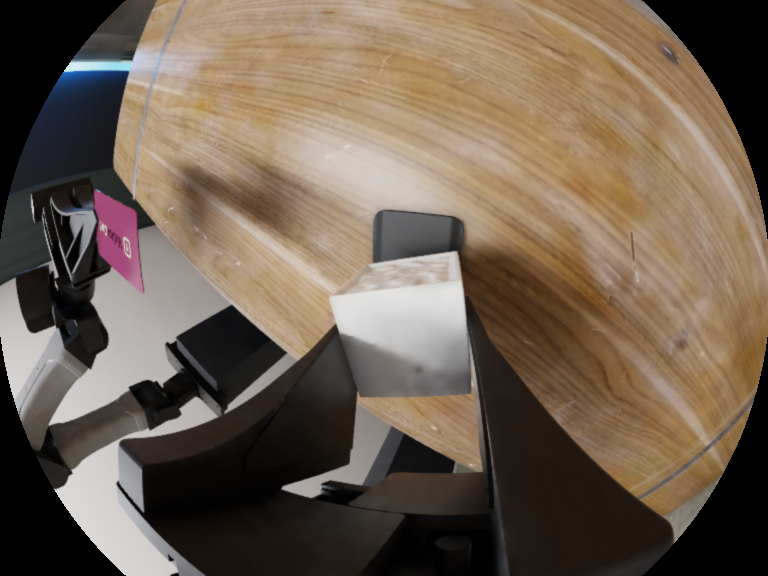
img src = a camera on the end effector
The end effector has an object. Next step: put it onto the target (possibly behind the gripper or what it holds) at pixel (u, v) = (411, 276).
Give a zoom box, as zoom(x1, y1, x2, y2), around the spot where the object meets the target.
zoom(320, 150, 570, 400)
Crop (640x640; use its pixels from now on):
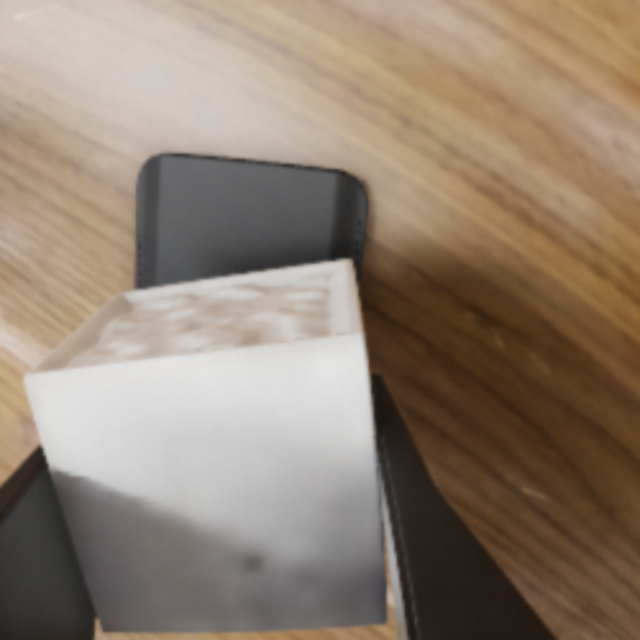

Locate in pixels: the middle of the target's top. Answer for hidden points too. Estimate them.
(234, 324)

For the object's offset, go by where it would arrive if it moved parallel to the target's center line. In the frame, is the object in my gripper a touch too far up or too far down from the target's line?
down

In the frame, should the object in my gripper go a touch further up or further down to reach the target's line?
up

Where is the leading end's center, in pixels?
(251, 387)

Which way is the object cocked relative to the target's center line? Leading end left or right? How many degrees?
7° left

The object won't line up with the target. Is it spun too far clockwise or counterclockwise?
It's spun 15° too far counterclockwise.

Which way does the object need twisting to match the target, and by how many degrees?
Clockwise, 15°

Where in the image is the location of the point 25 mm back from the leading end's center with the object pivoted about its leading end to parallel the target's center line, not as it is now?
(220, 438)

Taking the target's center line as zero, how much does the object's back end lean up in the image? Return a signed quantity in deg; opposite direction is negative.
2

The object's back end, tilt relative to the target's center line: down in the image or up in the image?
Up

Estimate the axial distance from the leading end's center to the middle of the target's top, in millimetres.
34.2

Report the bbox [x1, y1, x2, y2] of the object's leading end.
[116, 257, 377, 495]

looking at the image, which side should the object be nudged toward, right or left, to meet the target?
left

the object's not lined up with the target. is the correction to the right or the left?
to the left

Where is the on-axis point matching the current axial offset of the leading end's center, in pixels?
(196, 371)

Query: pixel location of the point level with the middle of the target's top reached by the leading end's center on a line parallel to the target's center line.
(281, 337)

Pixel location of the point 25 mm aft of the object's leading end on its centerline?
(237, 436)
